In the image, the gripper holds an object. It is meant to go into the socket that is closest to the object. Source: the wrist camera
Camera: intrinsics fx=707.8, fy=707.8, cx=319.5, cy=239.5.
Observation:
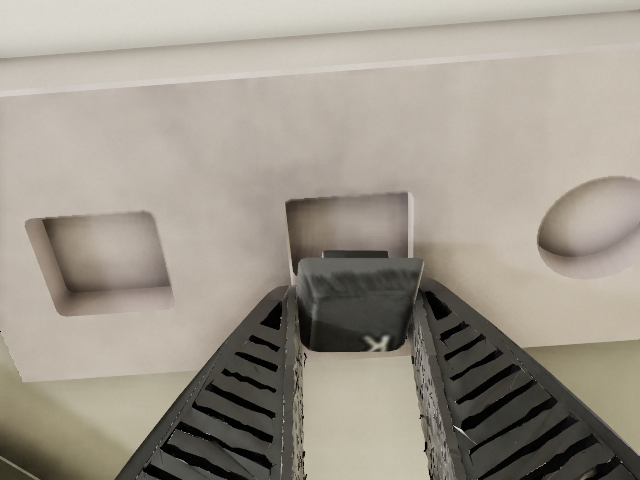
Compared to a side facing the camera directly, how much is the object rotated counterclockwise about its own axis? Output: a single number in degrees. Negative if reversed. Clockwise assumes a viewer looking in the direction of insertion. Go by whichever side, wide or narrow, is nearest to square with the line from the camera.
-11
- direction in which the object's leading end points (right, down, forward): [-0.07, -0.70, 0.71]
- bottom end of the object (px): (352, 273)
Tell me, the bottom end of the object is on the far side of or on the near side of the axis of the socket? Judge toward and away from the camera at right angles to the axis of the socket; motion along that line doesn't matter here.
far side
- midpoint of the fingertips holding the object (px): (352, 291)
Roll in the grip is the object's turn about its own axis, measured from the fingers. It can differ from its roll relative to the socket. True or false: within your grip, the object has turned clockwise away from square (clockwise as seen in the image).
True
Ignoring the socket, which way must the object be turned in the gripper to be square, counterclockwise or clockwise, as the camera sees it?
It must be turned counterclockwise in the gripper.
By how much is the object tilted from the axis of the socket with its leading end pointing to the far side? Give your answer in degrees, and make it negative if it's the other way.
-9
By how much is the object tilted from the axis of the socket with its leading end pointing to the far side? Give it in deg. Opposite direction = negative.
-9
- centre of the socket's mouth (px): (350, 248)
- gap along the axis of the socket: 3.7 mm
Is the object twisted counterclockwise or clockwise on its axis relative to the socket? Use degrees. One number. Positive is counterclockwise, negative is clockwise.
-8
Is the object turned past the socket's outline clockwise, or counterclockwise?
clockwise
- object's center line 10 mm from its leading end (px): (359, 323)
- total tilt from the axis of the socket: 9°
